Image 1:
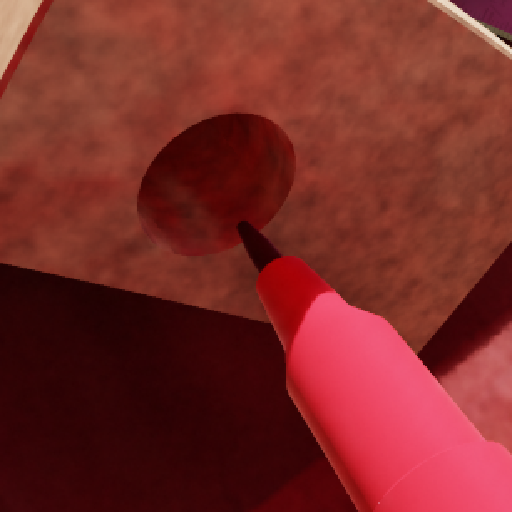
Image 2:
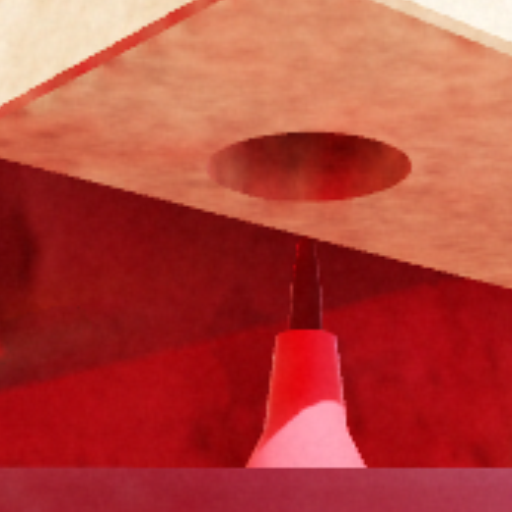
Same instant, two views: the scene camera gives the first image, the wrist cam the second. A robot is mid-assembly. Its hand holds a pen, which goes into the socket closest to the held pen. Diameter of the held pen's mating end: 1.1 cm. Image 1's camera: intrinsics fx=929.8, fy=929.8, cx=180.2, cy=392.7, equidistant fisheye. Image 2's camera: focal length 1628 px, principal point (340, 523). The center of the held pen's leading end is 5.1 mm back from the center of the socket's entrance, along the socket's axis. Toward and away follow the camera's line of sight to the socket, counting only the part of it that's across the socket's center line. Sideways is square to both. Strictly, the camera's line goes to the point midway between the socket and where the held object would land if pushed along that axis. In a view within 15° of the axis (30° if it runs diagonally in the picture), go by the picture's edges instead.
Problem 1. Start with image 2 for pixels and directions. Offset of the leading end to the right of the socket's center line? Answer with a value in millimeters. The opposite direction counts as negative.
-0.3
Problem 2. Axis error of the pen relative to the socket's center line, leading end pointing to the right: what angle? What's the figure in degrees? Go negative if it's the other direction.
1
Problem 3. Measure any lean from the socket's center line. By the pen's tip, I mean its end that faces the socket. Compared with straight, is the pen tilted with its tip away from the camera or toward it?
It's tilted with its tip away from the camera.
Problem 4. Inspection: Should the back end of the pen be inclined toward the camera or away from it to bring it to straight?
The back end should be inclined 3° away from the camera.
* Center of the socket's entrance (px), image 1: (218, 187)
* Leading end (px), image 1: (240, 222)
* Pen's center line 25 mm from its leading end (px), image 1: (389, 430)
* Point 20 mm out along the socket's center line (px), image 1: (327, 339)
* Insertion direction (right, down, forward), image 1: [-0.38, -0.70, 0.60]
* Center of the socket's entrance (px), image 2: (309, 169)
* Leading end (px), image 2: (306, 235)
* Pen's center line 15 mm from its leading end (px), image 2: (305, 431)
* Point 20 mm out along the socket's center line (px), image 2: (312, 432)
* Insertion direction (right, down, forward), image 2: [-0.01, -0.99, 0.12]
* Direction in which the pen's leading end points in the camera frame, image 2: [0.00, -0.98, 0.18]
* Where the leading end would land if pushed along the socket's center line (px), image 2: (305, 169)
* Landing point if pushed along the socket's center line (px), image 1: (216, 189)
